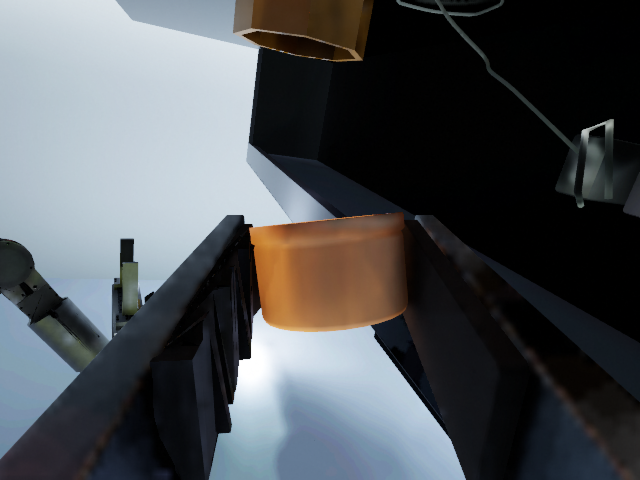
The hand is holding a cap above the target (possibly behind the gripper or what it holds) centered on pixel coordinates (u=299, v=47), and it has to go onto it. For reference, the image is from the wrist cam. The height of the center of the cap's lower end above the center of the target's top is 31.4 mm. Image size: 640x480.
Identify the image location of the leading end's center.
(325,219)
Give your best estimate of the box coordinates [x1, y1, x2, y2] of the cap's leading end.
[249, 211, 403, 227]
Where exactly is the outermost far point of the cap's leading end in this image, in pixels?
(326,219)
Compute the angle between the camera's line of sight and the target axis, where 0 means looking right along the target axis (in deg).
82 degrees
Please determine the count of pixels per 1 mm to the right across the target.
5.1
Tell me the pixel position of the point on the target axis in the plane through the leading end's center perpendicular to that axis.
(277,202)
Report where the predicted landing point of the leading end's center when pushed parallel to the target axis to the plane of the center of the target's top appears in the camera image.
(356,51)
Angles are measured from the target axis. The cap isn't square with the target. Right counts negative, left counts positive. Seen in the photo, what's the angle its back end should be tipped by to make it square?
15°
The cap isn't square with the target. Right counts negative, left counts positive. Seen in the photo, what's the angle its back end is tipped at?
-15°
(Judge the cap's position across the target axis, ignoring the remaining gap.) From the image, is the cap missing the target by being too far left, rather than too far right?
No
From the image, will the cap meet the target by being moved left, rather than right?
Yes
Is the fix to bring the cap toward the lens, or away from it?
Away from the lens, 8.1 mm.
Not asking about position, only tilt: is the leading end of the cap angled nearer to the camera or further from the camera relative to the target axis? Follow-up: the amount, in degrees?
further, 16 degrees
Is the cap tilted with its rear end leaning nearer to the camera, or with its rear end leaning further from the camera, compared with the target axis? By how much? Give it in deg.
nearer, 16 degrees
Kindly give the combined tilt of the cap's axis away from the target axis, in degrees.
22 degrees
